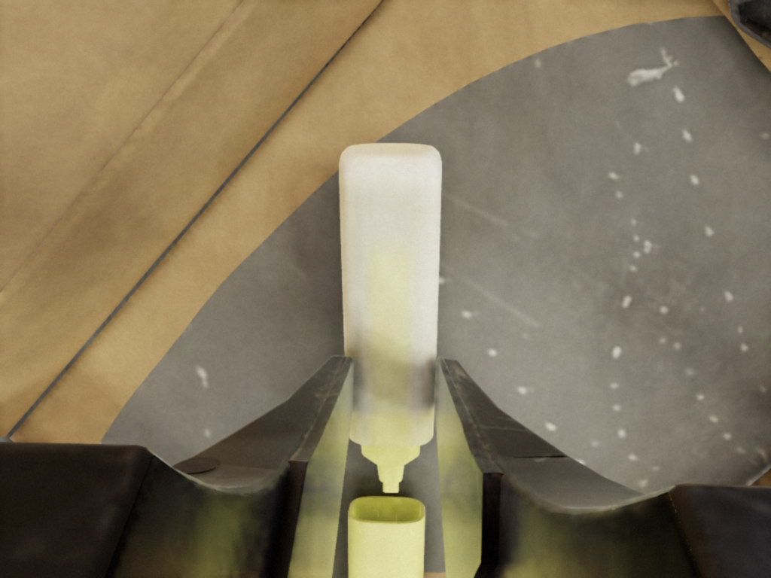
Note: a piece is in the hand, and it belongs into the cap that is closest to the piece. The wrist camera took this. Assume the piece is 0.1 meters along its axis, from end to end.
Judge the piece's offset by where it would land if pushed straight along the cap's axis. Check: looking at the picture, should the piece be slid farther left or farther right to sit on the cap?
Farther left
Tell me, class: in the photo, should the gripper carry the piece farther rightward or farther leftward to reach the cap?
It should carry it farther leftward.
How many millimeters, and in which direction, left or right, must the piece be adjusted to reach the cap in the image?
1.1 mm, left
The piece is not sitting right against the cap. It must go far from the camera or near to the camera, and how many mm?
Far from the camera, by 7.6 mm.
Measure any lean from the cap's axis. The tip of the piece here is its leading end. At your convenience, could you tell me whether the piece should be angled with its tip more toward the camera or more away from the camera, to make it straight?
Toward
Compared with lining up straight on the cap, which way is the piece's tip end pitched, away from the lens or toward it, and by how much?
Away from the lens, 16°
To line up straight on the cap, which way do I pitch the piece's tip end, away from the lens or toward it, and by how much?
Toward the lens, 16°
